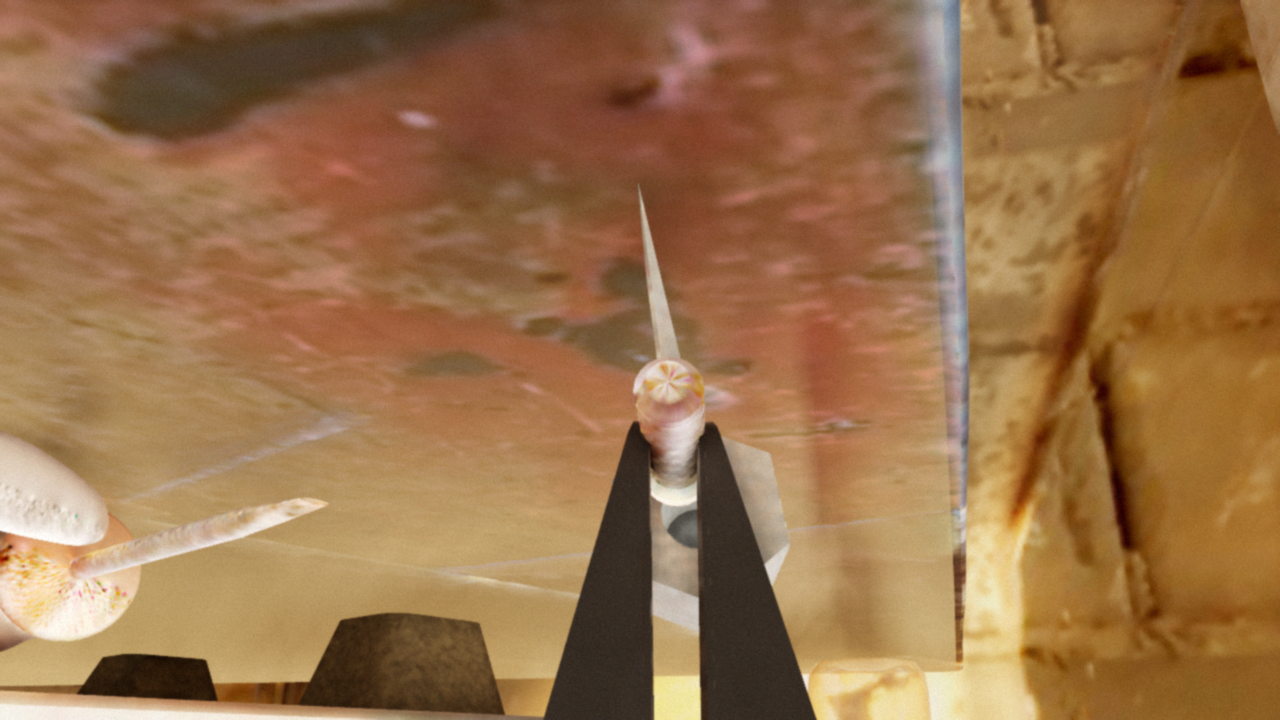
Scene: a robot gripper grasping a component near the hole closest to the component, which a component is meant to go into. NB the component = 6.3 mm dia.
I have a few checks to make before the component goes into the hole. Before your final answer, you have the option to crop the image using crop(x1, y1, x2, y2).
crop(540, 350, 800, 610)
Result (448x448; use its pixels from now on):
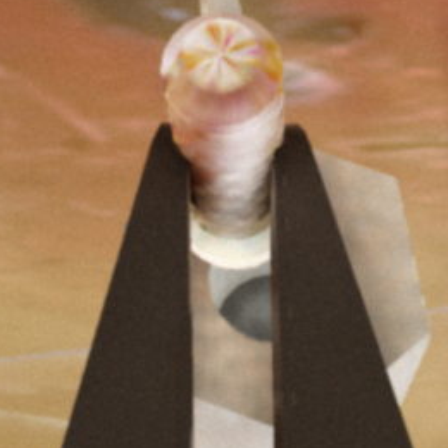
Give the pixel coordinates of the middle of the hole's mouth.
(274, 277)
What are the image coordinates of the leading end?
(236, 215)
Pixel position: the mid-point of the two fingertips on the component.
(231, 115)
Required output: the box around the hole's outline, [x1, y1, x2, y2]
[208, 212, 341, 343]
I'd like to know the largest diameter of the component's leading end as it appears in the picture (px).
121
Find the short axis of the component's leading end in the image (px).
115
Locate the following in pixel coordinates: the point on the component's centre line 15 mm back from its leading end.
(227, 123)
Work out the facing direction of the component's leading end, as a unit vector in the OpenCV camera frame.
[0.06, 0.38, 0.92]
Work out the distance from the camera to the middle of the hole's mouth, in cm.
9.6 cm
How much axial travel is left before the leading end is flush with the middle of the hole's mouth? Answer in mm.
Hard to tell when looking along the axis: roughly 0 to 10 mm. A look from the side would help.
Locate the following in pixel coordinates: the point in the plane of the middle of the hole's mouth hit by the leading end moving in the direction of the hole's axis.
(237, 227)
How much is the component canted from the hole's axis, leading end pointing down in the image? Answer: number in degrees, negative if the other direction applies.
+1
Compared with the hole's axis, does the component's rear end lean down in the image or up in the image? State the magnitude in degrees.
1° up
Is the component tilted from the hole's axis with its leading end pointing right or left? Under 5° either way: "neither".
neither
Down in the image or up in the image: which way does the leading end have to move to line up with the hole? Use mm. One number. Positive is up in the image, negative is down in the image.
-3
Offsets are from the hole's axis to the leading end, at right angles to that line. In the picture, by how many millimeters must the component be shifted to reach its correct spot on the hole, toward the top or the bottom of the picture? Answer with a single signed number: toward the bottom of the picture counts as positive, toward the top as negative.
+3 mm
